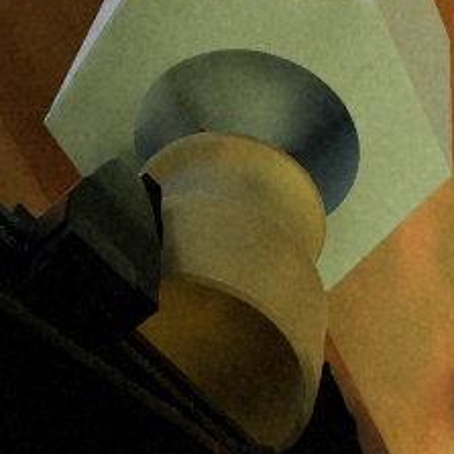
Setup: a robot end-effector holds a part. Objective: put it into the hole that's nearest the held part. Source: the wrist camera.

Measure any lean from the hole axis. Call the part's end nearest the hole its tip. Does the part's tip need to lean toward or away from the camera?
It needs to lean toward the camera.

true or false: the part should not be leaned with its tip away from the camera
true

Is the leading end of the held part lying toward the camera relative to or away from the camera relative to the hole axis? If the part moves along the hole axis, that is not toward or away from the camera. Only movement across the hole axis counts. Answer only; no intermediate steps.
Away
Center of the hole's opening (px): (246, 150)
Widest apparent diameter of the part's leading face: 198 px
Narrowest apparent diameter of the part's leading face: 169 px
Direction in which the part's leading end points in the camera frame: [0.10, -0.56, 0.82]
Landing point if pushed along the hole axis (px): (234, 191)
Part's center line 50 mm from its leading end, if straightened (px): (185, 398)
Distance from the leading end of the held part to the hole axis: 11.5 mm
